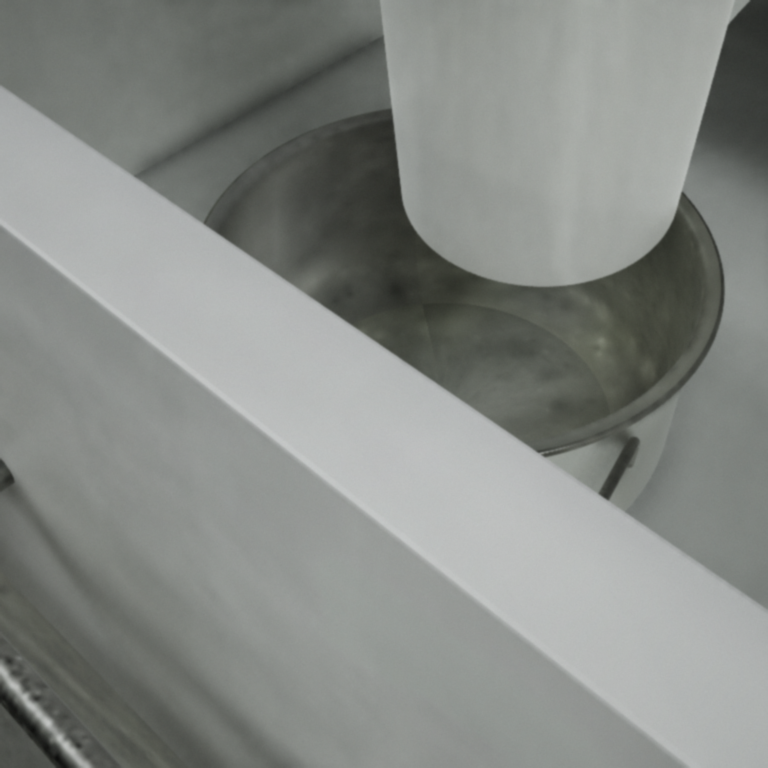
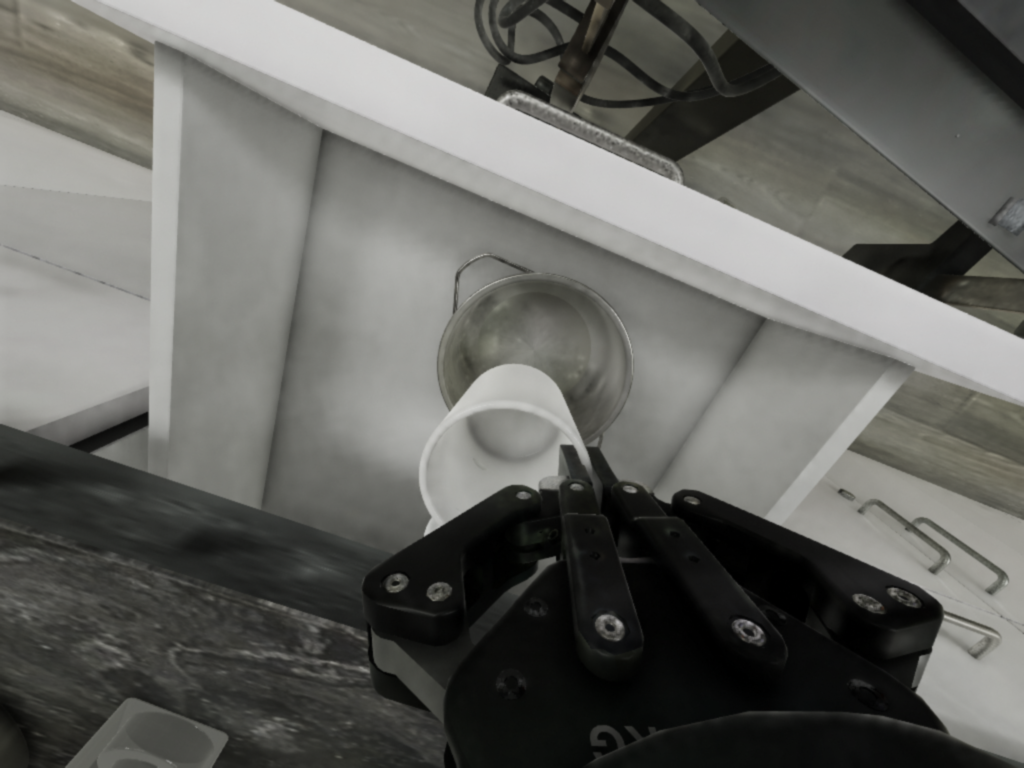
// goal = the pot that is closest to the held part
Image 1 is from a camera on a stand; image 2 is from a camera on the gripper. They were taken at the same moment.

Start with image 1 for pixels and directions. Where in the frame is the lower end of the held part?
(538, 186)

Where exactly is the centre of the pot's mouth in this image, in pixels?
(455, 254)

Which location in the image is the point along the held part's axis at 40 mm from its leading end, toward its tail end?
(549, 43)

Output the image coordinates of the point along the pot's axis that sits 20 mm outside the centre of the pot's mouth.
(458, 183)

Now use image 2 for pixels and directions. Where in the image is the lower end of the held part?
(514, 413)

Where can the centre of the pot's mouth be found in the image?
(533, 374)

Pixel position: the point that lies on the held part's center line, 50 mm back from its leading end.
(509, 448)

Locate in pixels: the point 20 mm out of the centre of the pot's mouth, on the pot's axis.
(533, 386)

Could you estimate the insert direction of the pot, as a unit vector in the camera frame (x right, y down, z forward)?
[0.05, -0.36, 0.93]

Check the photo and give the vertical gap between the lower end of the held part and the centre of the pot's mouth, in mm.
5.1 mm

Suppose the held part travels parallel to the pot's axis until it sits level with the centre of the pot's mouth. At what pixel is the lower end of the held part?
(514, 410)

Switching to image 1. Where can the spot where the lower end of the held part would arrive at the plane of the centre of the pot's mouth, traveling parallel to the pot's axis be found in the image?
(536, 203)

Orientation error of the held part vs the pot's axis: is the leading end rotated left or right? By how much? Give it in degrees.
Right, 2 degrees

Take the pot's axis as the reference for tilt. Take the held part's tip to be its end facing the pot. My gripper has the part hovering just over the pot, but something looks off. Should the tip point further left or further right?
Further left.

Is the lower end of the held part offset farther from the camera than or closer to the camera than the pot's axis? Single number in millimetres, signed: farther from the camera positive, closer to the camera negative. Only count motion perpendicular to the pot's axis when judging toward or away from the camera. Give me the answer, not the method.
20.1

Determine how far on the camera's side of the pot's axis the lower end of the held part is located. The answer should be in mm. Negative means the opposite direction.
-20.1

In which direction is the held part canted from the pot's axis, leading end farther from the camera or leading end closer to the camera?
Farther

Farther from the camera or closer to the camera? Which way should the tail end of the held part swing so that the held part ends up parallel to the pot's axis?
Farther
